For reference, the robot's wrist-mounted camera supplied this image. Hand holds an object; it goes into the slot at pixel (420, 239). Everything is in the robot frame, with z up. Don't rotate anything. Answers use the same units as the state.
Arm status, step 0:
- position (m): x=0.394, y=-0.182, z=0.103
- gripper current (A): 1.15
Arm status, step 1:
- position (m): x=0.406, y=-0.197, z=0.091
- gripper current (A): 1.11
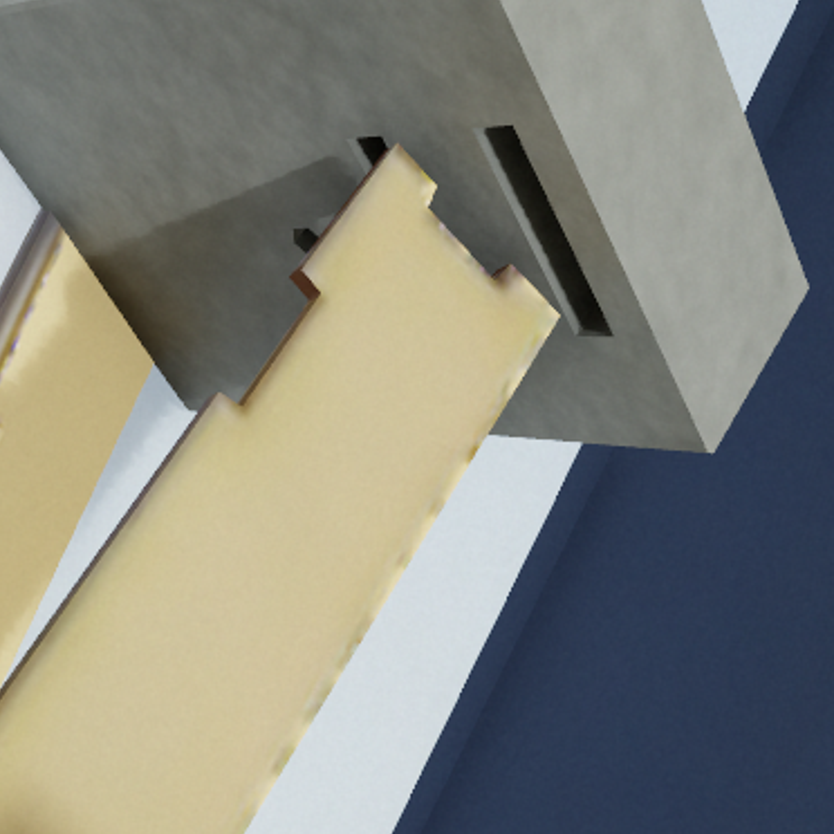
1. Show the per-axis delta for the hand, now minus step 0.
x=0.012, y=-0.015, z=-0.012
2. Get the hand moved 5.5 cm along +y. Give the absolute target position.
x=0.406, y=-0.142, z=0.091
